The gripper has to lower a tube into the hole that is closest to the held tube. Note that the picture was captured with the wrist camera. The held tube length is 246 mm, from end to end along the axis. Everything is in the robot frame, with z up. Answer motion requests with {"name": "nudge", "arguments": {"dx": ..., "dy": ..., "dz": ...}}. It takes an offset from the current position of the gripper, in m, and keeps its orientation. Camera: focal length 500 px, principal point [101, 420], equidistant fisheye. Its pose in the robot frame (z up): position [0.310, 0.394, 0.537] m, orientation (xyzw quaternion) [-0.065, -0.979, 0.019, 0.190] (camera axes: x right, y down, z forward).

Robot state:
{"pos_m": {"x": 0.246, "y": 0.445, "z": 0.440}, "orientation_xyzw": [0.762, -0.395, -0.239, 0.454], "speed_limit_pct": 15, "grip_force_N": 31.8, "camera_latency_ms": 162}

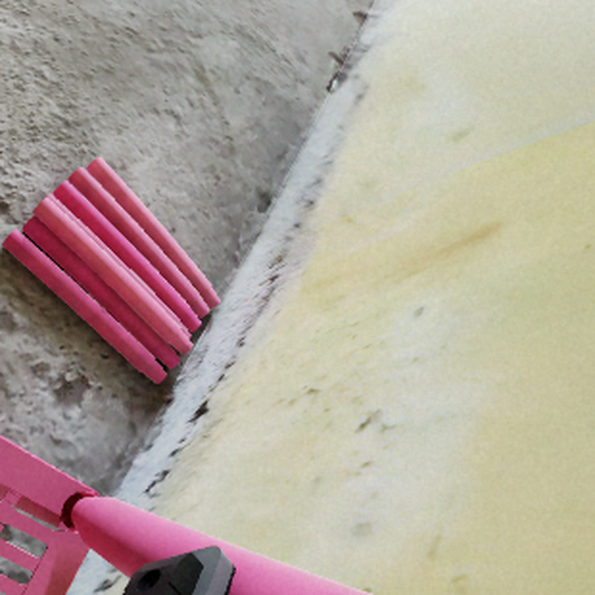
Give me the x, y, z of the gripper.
{"x": 0.246, "y": 0.445, "z": 0.440}
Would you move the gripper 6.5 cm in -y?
{"name": "nudge", "arguments": {"dx": 0.000, "dy": -0.065, "dz": 0.000}}
